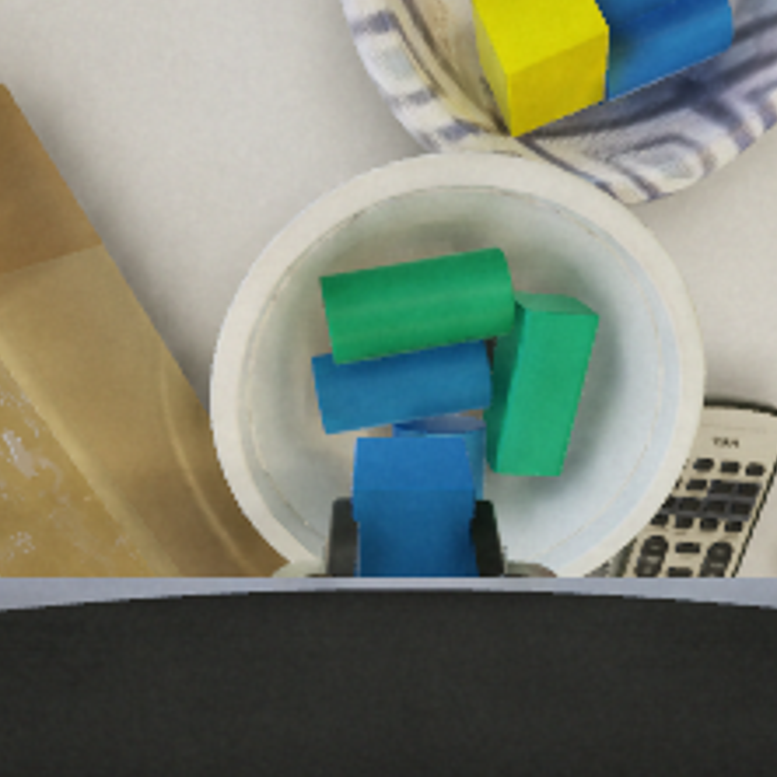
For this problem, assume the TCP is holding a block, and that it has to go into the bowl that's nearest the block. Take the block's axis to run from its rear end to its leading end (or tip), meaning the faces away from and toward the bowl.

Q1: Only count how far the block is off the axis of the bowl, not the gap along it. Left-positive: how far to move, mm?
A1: -20.2 mm
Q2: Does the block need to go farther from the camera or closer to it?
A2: Closer to the camera, by 18.9 mm.
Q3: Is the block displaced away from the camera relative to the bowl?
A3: Yes
